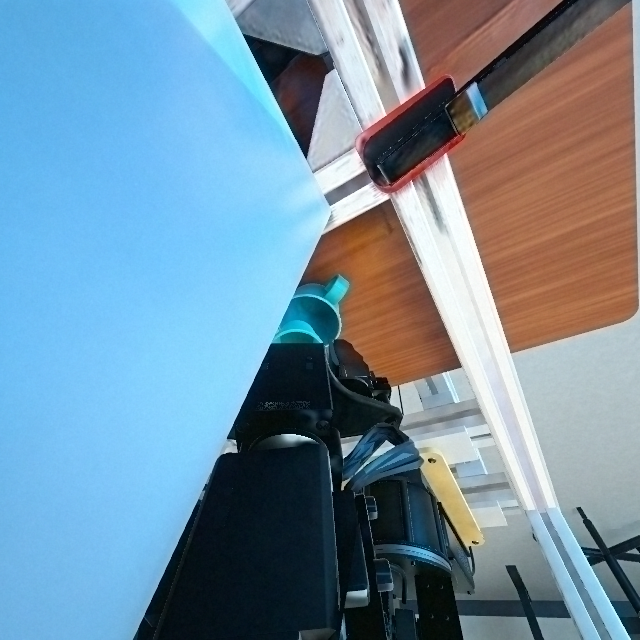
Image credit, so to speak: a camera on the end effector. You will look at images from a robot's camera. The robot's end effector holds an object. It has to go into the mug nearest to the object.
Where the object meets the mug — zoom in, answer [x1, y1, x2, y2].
[240, 250, 380, 390]
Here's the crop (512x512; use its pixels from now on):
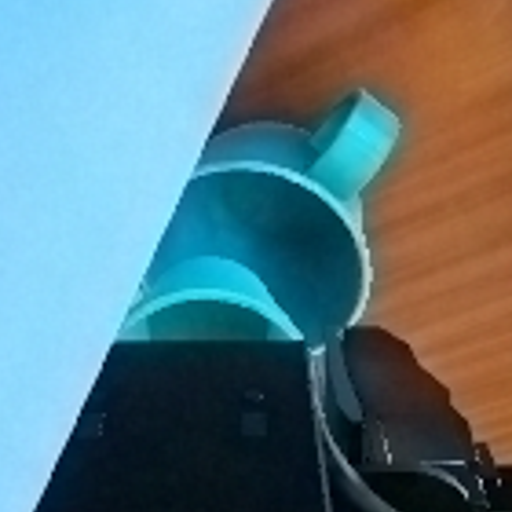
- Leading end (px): [208, 320]
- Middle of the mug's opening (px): [249, 271]
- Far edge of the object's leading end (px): [190, 381]
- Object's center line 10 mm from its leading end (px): [208, 333]
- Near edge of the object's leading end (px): [227, 258]
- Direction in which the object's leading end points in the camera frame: [-0.07, -0.22, 0.97]
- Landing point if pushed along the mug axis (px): [225, 272]
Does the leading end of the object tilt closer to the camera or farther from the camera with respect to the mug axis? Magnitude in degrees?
Farther, 21 degrees
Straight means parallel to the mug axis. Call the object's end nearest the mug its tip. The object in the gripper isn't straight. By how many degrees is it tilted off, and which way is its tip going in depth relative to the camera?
21°, tip away from the camera
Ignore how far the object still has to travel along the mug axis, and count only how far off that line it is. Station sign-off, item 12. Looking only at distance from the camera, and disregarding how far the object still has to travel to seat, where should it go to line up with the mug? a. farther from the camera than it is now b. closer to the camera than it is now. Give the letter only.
b
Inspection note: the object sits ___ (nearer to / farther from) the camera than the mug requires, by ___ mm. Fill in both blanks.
Farther from, 2.4 mm
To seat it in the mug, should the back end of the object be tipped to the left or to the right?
left
